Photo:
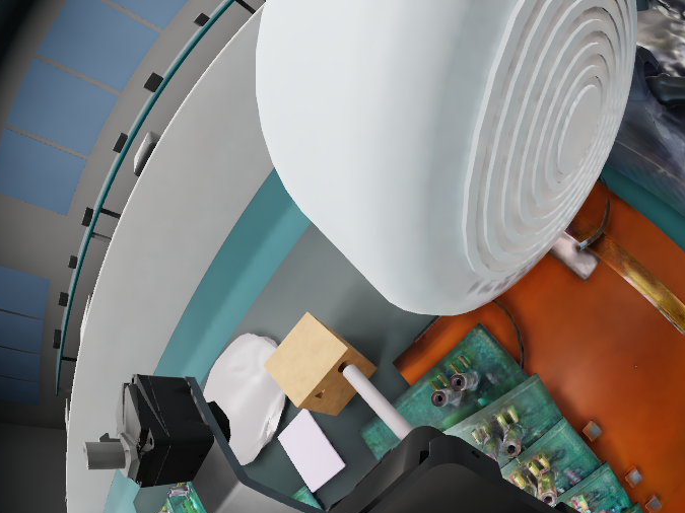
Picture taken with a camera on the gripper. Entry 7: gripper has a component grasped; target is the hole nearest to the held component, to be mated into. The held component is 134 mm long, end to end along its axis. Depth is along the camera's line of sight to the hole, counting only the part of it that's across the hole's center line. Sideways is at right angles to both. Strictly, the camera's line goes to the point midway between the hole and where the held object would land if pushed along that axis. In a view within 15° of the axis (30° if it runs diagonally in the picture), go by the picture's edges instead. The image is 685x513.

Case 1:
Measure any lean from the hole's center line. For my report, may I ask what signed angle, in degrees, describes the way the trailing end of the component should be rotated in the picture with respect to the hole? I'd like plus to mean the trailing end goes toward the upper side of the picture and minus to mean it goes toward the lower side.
+5°

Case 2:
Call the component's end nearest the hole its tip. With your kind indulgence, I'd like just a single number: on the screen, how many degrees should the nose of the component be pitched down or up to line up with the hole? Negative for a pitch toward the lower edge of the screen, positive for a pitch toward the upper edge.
-5°

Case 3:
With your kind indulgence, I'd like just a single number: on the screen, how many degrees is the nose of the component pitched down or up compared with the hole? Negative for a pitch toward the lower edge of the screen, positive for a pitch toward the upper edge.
+5°

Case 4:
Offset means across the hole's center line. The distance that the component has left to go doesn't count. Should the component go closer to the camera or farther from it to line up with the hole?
Farther

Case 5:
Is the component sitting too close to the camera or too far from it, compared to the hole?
Too close
